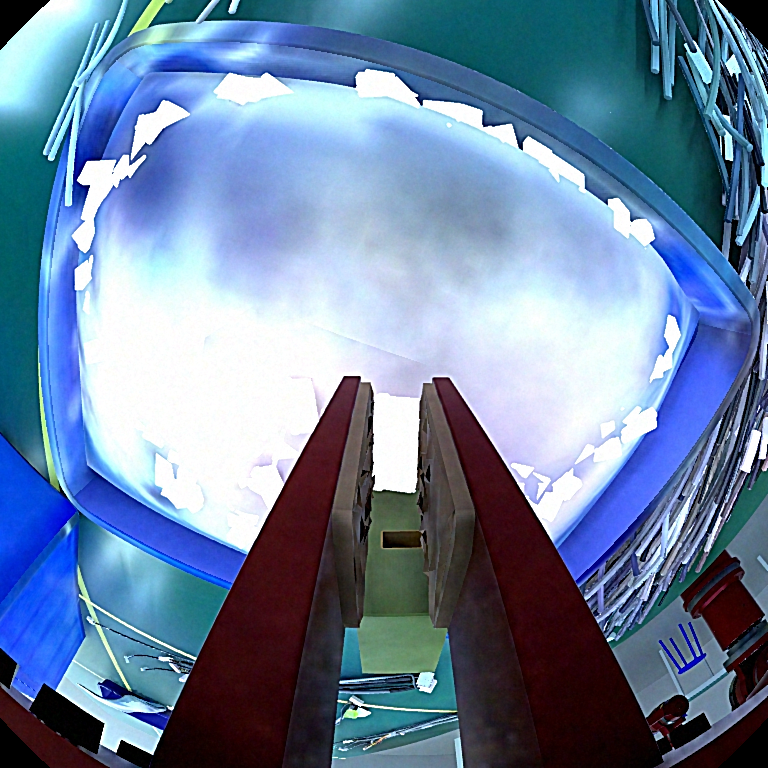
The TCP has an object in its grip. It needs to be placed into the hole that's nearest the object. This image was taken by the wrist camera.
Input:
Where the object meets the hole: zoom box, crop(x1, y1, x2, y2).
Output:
crop(260, 340, 550, 630)
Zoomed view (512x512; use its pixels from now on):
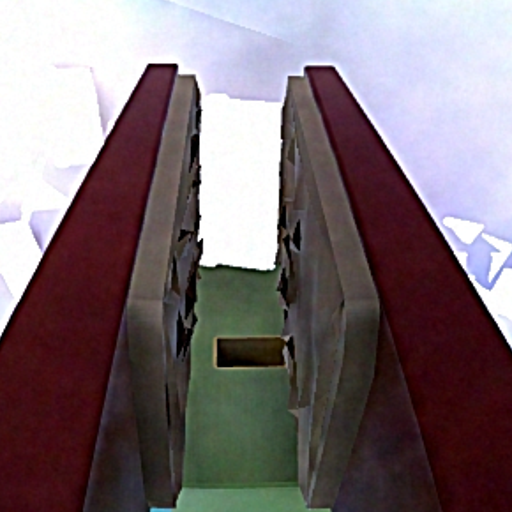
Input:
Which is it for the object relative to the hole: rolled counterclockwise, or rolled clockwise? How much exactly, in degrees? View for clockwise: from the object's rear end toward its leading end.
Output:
17° clockwise
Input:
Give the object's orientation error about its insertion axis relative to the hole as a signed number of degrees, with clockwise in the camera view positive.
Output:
17°
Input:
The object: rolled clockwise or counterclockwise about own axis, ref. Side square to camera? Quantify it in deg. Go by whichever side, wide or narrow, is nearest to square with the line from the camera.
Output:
14° clockwise
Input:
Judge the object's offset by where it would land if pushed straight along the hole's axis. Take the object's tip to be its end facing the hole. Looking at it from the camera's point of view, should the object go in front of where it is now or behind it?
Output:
behind
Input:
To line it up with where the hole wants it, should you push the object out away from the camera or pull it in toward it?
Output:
Push out
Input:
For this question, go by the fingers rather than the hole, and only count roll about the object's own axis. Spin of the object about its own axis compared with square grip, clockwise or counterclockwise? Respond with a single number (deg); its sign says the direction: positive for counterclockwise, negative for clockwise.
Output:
-16
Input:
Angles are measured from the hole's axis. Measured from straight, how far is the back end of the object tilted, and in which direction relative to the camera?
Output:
12°, away from the camera
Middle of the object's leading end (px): [239, 262]
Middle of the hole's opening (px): [252, 352]
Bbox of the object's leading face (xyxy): [196, 248, 280, 276]
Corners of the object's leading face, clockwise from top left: [208, 248], [280, 258], [272, 276], [196, 265]
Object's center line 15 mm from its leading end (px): [242, 146]
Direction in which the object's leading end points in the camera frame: [-0.01, 0.98, 0.18]
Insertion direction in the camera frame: [0.00, 0.93, 0.37]
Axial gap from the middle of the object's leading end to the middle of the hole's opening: 20 mm
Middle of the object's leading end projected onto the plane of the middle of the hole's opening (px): [236, 367]
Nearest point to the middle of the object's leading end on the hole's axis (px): [257, 246]
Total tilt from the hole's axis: 12°
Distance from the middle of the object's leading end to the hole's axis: 4 mm
